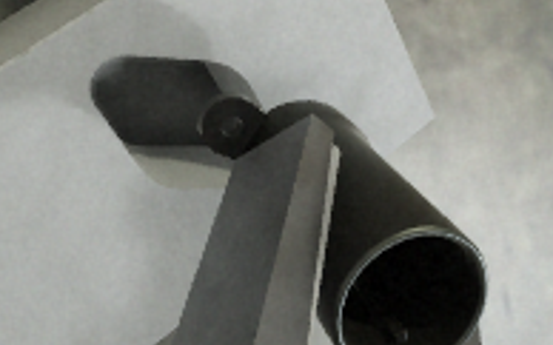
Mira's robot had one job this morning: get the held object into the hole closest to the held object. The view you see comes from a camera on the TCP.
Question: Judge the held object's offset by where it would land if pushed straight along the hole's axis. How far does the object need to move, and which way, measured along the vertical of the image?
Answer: 3.5 mm toward the top

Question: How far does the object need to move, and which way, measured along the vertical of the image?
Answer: 3.5 mm toward the top

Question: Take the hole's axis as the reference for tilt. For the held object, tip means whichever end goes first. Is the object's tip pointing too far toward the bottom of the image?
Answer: No

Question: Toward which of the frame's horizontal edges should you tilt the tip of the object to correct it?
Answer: Toward the bottom edge

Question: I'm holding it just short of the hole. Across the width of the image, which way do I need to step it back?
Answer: To the left.

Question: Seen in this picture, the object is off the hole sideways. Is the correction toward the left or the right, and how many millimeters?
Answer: Toward the left, 12.3 mm

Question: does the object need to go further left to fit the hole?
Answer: yes

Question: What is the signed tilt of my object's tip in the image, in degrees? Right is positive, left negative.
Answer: 10.1°
